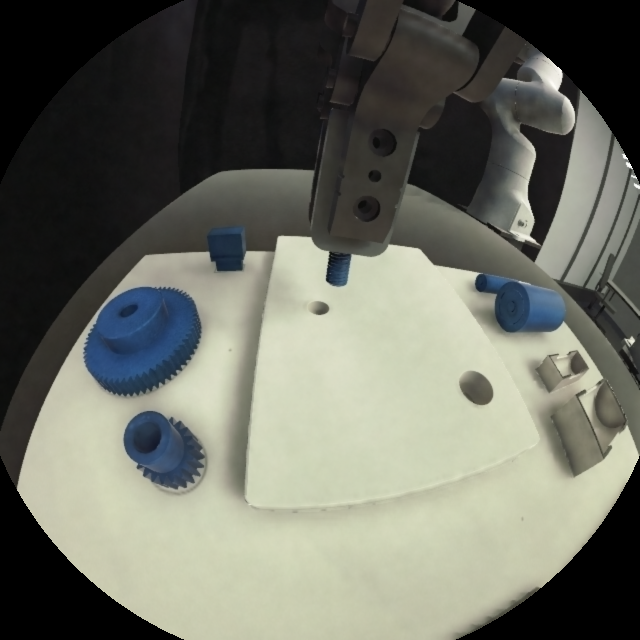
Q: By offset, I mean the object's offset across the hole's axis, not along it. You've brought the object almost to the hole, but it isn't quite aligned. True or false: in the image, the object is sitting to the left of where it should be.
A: False

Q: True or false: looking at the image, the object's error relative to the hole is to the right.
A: True

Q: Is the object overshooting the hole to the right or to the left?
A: right

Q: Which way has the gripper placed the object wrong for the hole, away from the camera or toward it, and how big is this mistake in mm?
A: Toward the camera, 5.6 mm.

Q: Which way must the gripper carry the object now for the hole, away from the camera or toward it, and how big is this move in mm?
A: Away from the camera, 5.6 mm.

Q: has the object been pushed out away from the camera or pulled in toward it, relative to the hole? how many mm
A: pulled in toward the camera, 5.6 mm
